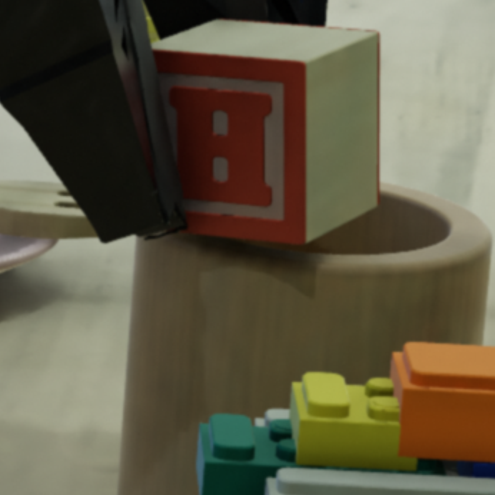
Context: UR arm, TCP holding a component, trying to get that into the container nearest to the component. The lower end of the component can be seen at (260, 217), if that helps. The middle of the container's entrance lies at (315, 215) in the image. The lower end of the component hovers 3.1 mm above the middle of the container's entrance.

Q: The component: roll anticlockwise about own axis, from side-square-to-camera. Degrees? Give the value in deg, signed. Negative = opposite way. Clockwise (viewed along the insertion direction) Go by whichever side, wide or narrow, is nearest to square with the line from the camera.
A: -25
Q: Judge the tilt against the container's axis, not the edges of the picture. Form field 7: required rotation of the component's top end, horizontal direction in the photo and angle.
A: Right, 5°
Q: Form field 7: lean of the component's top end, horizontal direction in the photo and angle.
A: Left, 5°
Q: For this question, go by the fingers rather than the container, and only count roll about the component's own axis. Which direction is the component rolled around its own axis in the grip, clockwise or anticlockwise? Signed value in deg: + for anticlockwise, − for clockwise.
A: -1
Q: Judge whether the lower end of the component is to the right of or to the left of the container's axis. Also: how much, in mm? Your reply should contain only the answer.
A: Left, 9.0 mm
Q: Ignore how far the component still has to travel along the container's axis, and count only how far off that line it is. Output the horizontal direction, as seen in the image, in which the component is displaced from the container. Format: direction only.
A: left
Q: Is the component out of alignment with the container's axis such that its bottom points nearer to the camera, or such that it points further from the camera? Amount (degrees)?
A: Nearer, 2 degrees
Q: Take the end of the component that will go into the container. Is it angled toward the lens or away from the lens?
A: Toward the lens
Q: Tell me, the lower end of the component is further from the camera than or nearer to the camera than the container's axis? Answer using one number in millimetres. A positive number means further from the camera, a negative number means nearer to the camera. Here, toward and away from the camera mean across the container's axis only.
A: -15.0
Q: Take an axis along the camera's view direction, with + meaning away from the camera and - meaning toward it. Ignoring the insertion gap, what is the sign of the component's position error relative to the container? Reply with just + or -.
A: -
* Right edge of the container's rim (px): (451, 226)
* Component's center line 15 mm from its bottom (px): (259, 125)
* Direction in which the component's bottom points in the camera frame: [0.00, 0.98, 0.18]
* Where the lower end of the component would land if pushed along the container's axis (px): (258, 235)
